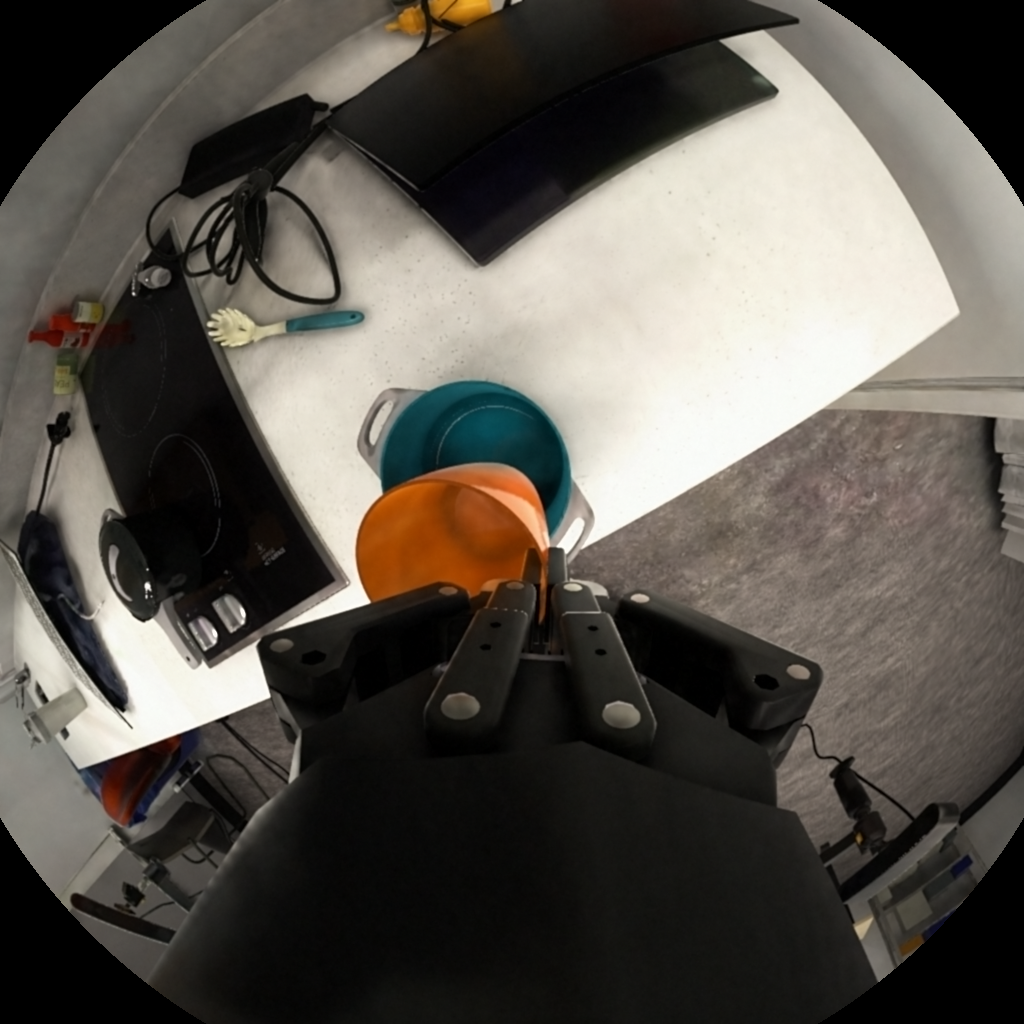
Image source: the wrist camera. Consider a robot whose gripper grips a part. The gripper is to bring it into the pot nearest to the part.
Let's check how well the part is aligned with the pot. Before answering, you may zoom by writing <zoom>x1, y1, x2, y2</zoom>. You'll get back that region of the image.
<zoom>200, 270, 600, 670</zoom>
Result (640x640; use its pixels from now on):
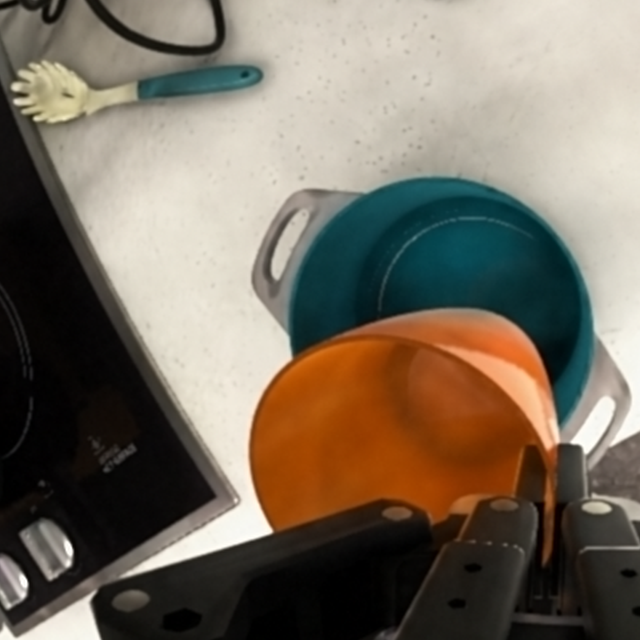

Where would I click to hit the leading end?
[473, 378]

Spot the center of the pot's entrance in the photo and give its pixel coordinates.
[433, 336]

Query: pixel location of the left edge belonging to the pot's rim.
[291, 335]

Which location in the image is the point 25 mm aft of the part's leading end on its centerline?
[453, 406]

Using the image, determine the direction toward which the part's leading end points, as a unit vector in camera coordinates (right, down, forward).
[0.21, -0.35, 0.91]

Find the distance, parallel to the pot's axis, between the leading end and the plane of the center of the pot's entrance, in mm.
11.0 mm

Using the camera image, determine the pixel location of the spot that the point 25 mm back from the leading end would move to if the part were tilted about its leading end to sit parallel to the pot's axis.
[460, 397]

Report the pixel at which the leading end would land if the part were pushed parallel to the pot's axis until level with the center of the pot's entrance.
[478, 371]

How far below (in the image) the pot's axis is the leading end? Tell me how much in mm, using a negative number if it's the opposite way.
12.2

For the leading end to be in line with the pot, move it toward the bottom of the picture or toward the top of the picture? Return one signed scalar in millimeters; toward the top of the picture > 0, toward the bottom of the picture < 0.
12.2

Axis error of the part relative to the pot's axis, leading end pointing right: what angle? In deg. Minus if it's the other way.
5

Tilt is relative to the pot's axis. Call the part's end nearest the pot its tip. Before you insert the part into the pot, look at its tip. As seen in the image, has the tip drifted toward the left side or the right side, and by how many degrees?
The right side, 5 degrees

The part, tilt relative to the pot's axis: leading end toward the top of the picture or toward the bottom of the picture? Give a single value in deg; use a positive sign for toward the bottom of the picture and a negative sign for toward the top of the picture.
-7

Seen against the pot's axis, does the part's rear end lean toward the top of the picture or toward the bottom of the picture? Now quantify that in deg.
7 degrees down
